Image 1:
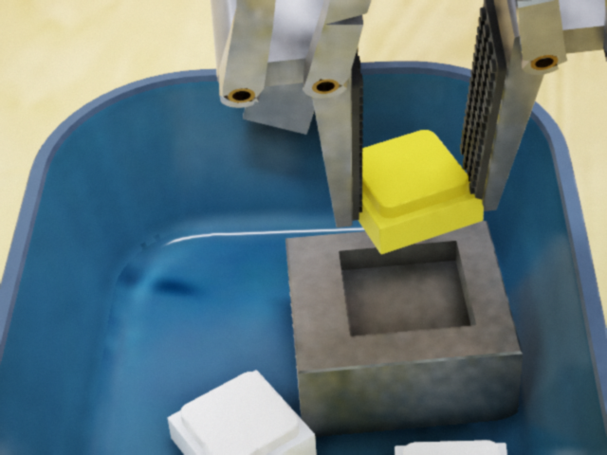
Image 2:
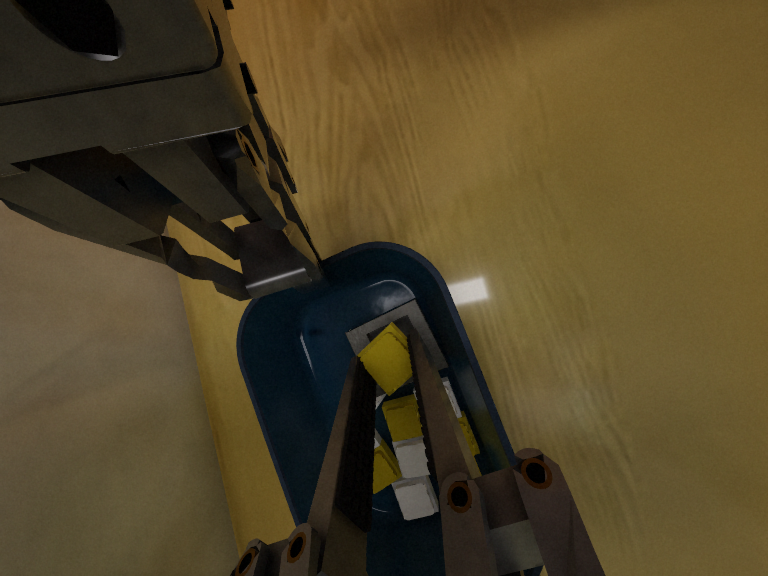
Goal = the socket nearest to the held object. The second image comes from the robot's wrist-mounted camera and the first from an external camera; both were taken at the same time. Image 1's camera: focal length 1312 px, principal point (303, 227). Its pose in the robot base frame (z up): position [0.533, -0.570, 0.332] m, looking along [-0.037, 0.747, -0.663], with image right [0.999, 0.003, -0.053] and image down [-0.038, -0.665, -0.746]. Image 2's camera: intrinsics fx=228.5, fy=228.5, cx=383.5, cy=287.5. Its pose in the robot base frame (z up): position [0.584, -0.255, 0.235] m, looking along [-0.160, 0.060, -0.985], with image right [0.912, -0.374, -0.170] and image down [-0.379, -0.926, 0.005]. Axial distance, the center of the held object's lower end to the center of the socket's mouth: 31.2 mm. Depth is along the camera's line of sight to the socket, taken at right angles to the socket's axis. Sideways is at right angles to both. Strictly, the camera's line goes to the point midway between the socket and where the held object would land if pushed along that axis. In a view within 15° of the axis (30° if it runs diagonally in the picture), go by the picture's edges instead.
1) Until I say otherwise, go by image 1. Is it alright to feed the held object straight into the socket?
No. Twist the held object 18 degrees clockwise, as seen from its tail end. Then push it straight in.
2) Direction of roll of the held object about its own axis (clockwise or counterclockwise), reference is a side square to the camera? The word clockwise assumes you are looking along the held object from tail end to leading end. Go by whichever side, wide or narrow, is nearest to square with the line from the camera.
Counterclockwise
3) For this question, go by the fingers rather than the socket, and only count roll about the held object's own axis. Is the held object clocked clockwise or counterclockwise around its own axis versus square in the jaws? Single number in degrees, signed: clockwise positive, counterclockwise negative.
-17
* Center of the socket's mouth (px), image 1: (405, 286)
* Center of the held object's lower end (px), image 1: (408, 204)
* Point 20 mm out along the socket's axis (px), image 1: (405, 237)
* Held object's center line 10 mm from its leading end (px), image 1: (407, 177)
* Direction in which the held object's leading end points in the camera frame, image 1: [0.07, 0.74, 0.67]
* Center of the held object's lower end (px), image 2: (391, 355)
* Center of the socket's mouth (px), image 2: (396, 345)
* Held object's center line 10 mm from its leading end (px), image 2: (389, 360)
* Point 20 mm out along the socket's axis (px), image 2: (393, 353)
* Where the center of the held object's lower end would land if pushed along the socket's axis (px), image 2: (397, 343)
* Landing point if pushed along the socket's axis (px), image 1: (408, 283)
